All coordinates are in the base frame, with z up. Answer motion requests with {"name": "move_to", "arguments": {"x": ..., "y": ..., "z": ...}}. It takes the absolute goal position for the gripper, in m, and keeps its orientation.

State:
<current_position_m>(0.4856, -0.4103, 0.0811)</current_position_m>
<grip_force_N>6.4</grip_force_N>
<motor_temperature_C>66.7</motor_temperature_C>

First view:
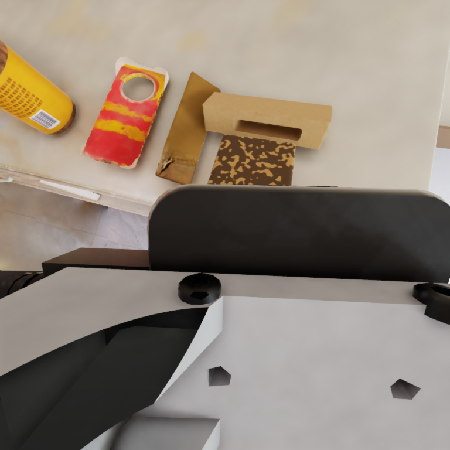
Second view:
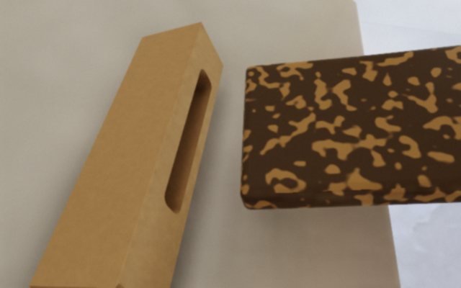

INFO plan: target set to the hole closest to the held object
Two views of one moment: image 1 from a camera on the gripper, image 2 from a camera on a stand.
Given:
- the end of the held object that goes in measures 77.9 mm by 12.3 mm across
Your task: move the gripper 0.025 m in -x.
{"name": "move_to", "arguments": {"x": 0.4606, "y": -0.4103, "z": 0.0811}}

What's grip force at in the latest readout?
6.4 N
